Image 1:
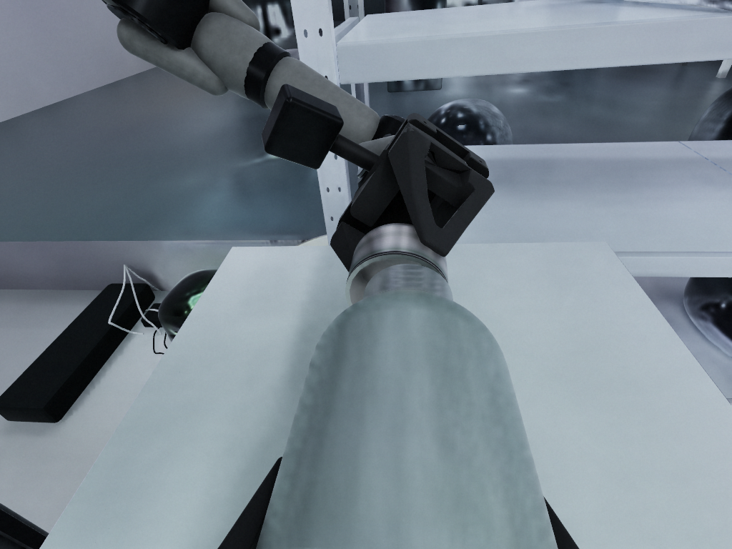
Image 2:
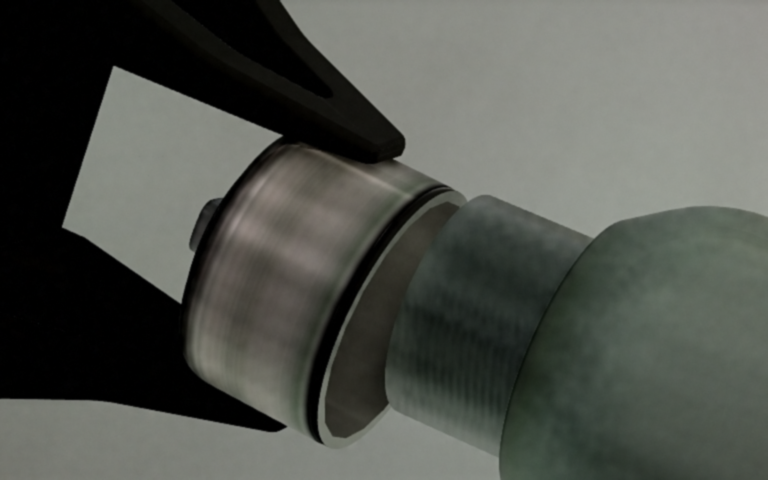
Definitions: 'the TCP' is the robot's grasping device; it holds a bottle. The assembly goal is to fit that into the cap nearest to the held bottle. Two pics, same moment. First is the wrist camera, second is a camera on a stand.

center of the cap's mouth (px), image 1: (396, 296)
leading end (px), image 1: (407, 301)
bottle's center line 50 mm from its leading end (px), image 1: (406, 386)
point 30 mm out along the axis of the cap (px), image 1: (392, 342)
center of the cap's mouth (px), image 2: (395, 320)
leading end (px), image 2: (446, 304)
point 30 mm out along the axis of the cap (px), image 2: (540, 395)
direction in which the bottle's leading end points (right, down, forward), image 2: [-0.85, -0.37, 0.37]
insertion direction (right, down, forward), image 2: [-0.84, -0.43, 0.32]
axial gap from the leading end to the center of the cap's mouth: 7 mm
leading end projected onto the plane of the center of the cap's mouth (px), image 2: (413, 287)
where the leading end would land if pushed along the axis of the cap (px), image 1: (407, 291)
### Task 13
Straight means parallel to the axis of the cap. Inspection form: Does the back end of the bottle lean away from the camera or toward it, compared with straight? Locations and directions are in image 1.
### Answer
The back end leans 4° toward the camera.
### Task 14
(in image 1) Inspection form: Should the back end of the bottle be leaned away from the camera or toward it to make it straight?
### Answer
The back end should be leaned 4° away from the camera.
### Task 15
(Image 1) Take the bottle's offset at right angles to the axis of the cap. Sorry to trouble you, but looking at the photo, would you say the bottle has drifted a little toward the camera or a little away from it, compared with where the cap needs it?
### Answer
toward
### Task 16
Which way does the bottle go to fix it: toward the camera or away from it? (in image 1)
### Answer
Away from the camera, 4 mm.
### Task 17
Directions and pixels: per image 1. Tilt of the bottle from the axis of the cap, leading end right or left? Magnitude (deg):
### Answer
left, 1°
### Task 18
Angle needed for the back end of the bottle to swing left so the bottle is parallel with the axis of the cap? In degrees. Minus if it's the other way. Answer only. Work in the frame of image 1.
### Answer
1
